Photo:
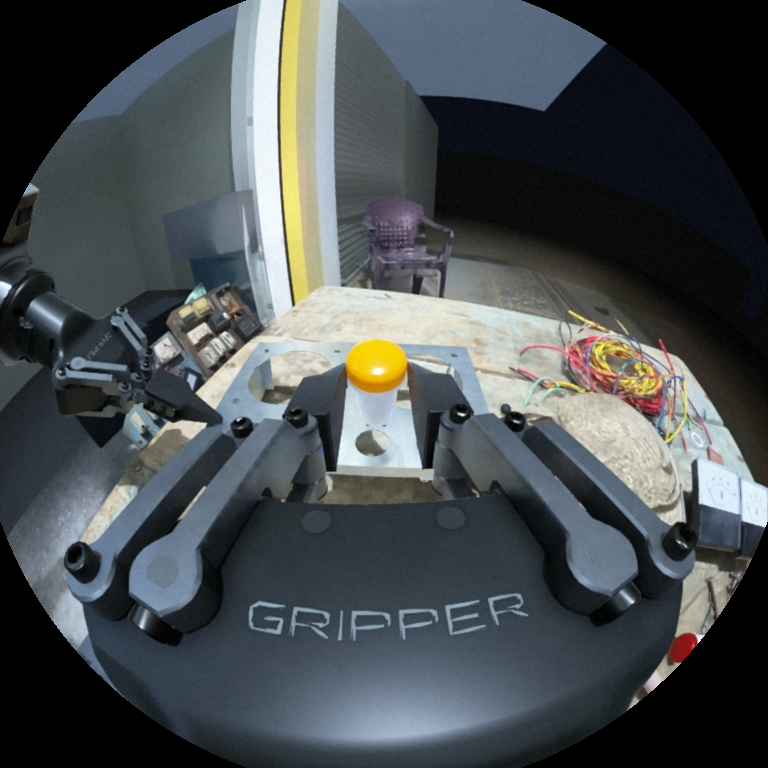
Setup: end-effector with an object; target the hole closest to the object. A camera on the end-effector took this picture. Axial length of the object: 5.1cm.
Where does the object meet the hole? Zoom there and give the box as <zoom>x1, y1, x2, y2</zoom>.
<zoom>260, 290, 450, 480</zoom>
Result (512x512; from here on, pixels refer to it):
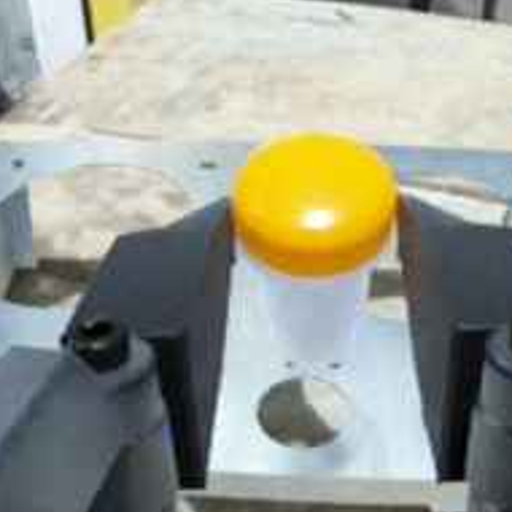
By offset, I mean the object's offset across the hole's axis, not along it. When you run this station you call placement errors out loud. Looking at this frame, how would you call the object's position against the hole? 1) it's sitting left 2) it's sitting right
2
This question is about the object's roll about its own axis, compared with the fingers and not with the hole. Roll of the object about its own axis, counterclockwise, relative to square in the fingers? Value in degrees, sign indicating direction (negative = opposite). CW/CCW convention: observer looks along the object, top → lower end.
-3
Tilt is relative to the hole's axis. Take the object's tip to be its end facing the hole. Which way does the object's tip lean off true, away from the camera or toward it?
Away
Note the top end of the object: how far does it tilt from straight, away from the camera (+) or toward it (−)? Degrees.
-9°
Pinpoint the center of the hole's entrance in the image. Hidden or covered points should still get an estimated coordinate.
(302, 411)
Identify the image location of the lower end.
(313, 349)
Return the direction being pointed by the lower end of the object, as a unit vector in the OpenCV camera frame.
[-0.02, 0.66, 0.76]
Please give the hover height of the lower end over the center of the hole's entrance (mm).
20 mm
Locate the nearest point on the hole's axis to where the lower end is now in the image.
(301, 351)
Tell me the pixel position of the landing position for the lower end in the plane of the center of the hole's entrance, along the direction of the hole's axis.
(313, 409)
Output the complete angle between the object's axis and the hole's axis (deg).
9°
